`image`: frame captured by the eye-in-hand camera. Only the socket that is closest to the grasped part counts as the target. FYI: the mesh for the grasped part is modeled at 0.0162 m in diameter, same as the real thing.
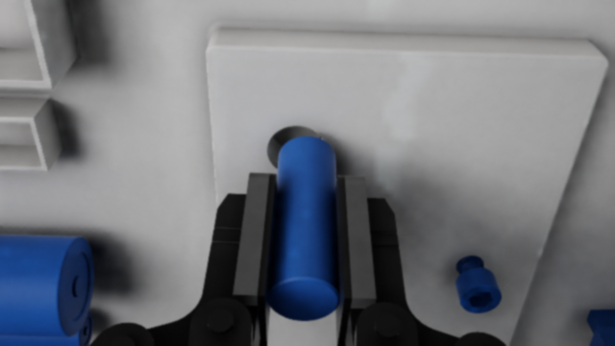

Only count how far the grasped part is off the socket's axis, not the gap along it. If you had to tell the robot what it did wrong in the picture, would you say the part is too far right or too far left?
I'd say it's too far right.

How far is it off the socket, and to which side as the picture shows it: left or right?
3.0 mm to the right

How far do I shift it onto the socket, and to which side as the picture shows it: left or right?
3.0 mm to the left

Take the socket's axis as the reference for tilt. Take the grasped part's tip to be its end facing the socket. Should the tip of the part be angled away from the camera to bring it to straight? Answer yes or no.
yes

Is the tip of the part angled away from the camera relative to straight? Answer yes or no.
no
